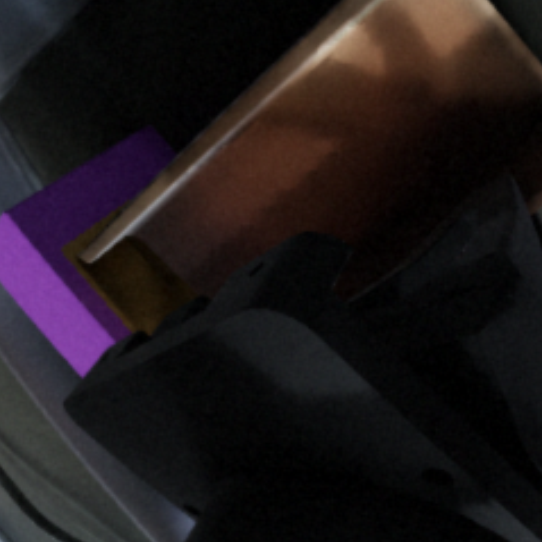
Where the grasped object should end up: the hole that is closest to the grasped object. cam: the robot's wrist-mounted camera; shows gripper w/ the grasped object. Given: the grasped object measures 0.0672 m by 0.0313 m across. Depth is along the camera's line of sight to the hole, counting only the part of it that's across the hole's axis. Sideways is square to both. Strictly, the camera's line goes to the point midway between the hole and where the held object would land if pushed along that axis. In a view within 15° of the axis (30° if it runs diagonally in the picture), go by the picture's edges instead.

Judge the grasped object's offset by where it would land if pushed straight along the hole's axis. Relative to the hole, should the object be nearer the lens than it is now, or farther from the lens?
Farther

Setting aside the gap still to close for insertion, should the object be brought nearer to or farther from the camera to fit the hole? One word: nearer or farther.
farther

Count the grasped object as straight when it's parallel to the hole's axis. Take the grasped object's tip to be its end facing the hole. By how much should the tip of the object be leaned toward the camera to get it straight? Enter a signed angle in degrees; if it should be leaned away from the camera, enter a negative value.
-12°

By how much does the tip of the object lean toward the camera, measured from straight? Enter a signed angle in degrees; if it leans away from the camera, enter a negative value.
12°

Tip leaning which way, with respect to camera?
Toward the camera.

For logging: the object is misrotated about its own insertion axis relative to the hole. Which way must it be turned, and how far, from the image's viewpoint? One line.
clockwise 8 degrees

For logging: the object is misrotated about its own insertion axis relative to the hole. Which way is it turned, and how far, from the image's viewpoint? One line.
counterclockwise 8 degrees
